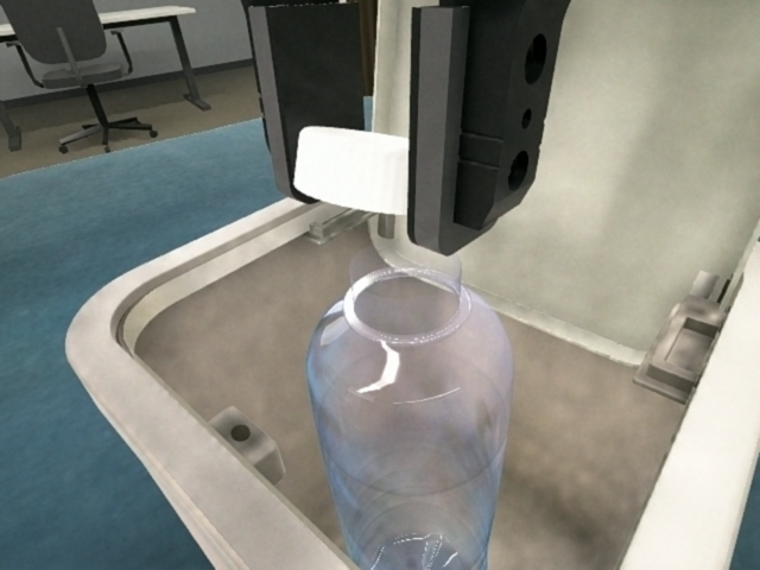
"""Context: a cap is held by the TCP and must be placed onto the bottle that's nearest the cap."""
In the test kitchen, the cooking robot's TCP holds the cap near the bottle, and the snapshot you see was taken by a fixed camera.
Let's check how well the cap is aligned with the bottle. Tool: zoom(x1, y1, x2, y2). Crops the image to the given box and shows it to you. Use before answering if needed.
zoom(180, 70, 580, 470)
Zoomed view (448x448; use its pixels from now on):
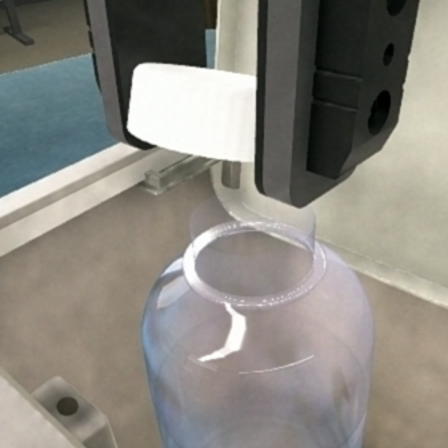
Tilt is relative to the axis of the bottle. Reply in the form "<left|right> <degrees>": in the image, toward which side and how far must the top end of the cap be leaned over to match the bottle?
left 13
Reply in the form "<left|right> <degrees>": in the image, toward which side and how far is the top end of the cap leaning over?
right 13
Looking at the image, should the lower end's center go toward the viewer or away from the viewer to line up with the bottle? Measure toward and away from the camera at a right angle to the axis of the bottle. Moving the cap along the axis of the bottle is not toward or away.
away
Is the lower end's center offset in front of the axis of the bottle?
yes
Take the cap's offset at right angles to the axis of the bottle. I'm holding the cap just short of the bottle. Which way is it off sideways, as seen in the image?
Left.
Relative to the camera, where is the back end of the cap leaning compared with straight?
Away from the camera
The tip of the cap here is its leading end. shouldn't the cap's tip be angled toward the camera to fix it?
no
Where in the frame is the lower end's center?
x=216, y=139
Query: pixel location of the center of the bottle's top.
x=253, y=256
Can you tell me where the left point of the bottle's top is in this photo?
x=181, y=261
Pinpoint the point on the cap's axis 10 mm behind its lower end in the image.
x=224, y=82
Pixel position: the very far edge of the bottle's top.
x=249, y=217
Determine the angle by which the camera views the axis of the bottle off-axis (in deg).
53
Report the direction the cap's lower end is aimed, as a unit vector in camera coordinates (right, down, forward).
[-0.15, 0.92, 0.36]
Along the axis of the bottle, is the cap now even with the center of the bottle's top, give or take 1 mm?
no
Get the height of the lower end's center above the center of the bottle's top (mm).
28.1
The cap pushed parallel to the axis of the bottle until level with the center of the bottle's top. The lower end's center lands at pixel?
x=226, y=262
